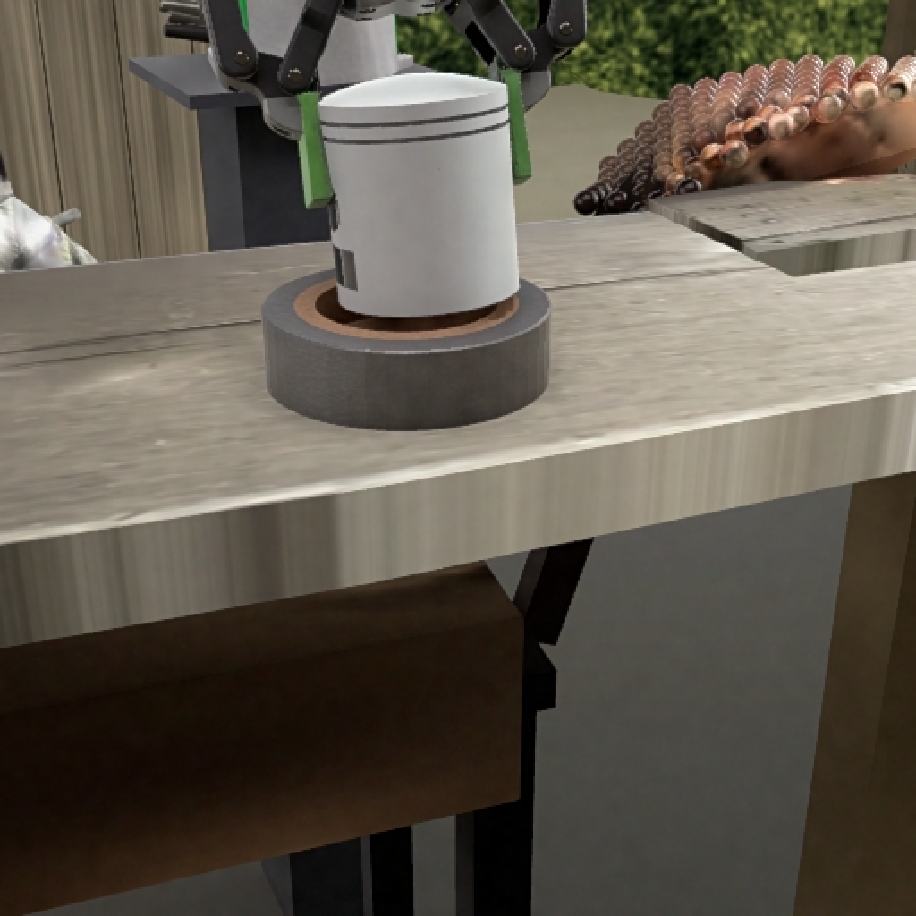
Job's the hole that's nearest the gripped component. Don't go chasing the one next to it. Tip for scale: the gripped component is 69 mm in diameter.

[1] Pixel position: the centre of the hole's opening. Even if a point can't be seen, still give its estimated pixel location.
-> (406, 301)
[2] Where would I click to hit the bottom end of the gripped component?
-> (429, 291)
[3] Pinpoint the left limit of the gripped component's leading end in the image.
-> (339, 299)
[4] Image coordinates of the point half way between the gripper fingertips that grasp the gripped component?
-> (423, 210)
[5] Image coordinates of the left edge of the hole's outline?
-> (315, 302)
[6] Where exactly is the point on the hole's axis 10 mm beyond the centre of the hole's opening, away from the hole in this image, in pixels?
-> (406, 276)
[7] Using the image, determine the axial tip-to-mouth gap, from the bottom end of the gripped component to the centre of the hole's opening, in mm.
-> 3.5 mm
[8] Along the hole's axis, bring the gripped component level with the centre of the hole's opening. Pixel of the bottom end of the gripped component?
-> (429, 300)
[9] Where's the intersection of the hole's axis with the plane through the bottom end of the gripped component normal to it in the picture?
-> (406, 292)
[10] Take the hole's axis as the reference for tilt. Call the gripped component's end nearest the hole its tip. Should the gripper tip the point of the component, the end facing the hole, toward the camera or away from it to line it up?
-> Away from it
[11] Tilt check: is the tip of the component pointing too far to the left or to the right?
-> right
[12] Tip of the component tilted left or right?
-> Right
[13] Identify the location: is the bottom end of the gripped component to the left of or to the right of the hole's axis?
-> Right
